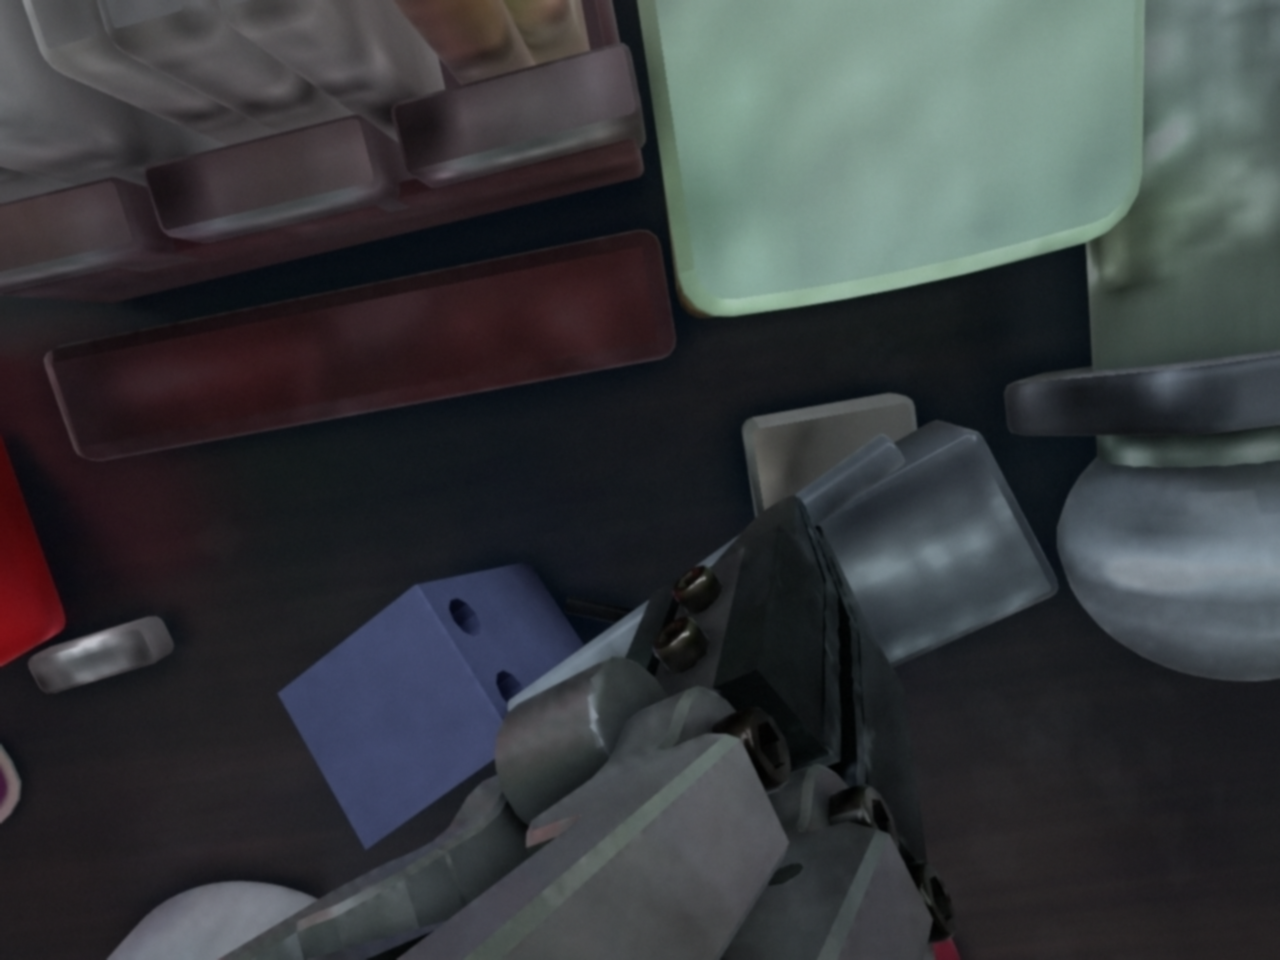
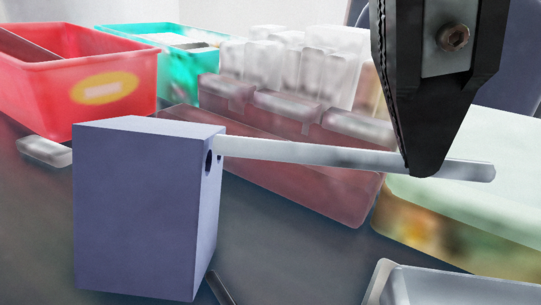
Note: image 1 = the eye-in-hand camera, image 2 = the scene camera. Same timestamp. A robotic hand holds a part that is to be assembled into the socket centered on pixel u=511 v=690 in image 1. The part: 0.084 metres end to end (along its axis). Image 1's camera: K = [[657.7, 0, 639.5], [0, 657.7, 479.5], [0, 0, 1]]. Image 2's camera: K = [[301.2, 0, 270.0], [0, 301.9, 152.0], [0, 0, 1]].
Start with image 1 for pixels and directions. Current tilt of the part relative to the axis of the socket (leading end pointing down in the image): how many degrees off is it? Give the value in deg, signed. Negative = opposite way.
0
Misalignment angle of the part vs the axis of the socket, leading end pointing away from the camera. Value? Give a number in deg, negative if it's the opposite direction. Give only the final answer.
+1
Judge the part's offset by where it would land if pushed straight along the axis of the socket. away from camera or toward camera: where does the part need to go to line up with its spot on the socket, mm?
away from camera, 7 mm
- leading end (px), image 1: (517, 714)
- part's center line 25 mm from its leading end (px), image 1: (619, 642)
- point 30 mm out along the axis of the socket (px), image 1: (626, 606)
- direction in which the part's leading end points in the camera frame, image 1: [-0.78, 0.60, 0.18]
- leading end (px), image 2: (214, 144)
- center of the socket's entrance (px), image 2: (208, 162)
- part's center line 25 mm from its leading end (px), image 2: (294, 152)
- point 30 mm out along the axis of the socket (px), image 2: (299, 173)
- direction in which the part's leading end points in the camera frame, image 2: [-0.99, -0.10, 0.02]
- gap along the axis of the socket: 2 mm
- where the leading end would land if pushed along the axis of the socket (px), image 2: (206, 143)
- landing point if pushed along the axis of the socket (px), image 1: (508, 721)
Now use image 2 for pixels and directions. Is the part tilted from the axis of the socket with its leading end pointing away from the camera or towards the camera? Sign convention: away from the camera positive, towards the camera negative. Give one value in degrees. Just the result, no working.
0
